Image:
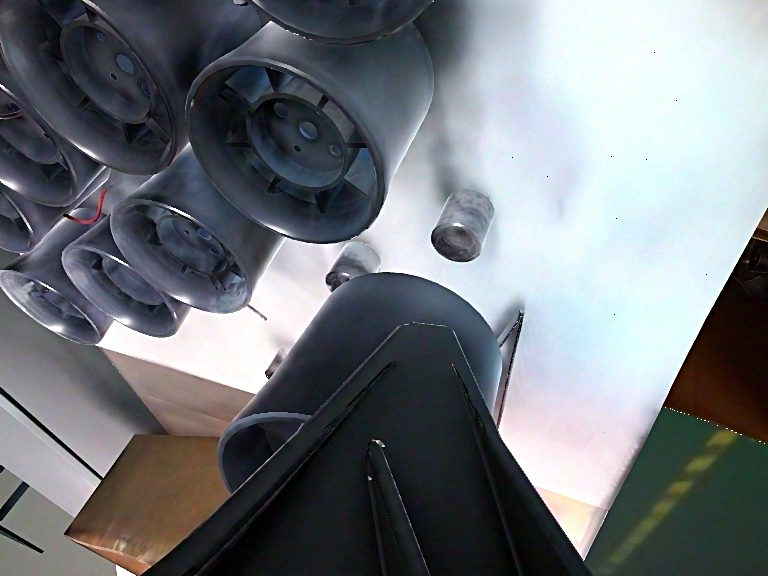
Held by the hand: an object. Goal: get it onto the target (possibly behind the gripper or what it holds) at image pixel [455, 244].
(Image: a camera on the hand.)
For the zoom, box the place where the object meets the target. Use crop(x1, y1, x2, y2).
crop(240, 130, 580, 470)
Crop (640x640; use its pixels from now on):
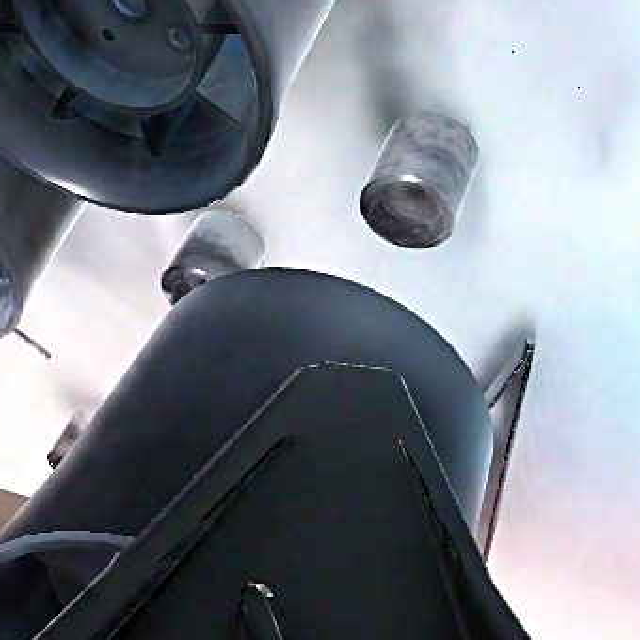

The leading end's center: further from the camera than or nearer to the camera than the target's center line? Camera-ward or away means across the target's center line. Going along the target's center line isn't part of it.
Nearer

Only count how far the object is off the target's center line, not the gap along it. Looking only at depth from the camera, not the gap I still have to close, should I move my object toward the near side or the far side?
Toward the far side.

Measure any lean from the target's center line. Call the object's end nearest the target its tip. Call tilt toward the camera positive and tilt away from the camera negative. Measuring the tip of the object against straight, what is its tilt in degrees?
-11°

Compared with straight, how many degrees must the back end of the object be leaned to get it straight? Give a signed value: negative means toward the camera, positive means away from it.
+11°
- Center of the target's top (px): [404, 215]
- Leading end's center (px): [314, 413]
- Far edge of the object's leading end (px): [271, 516]
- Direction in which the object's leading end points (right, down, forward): [0.32, -0.58, 0.75]
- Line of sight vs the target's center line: 45°
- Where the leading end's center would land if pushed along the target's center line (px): [407, 195]
